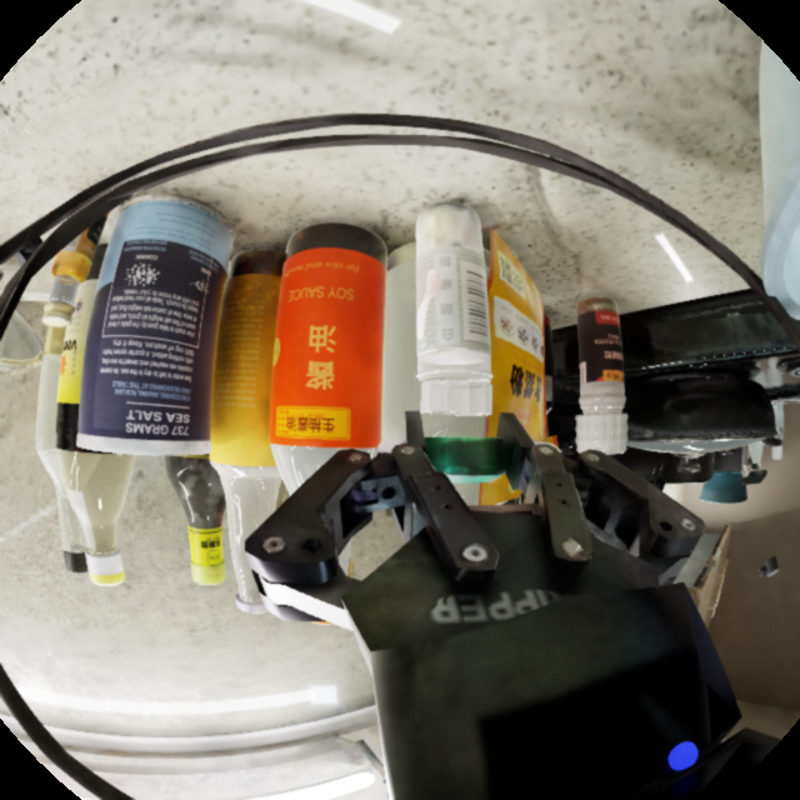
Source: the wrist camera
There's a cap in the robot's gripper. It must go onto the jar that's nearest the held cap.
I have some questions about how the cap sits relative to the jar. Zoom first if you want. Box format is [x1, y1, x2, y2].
[380, 370, 550, 540]
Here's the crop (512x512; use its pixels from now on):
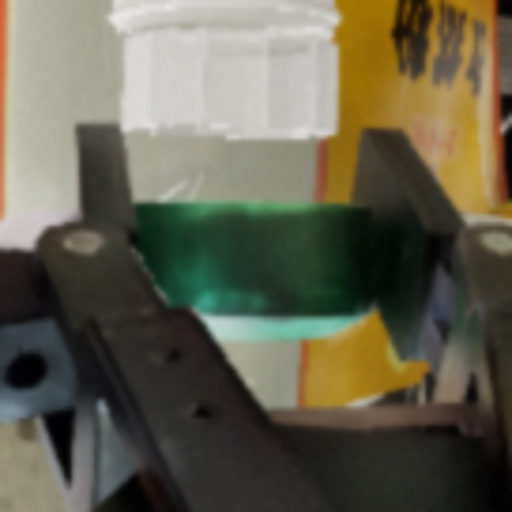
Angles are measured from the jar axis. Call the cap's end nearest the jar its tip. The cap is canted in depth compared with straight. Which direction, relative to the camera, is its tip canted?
Away from the camera
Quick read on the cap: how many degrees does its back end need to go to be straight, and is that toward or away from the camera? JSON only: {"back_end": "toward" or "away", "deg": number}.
{"back_end": "away", "deg": 3.1}
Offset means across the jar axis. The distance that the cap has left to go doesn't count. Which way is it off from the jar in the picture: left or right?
Right
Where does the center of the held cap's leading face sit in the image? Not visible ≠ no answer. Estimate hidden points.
[242, 206]
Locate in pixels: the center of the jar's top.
[227, 133]
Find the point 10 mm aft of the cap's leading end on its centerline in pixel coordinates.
[241, 270]
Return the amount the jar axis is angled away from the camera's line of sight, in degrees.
87.0
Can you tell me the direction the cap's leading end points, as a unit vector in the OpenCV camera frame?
[0.03, -0.99, 0.14]
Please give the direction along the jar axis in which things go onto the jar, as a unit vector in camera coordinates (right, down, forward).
[0.03, -1.00, 0.09]
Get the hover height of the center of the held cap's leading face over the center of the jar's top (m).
0.012
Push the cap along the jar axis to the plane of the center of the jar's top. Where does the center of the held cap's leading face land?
[244, 130]
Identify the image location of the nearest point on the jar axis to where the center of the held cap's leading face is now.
[225, 205]
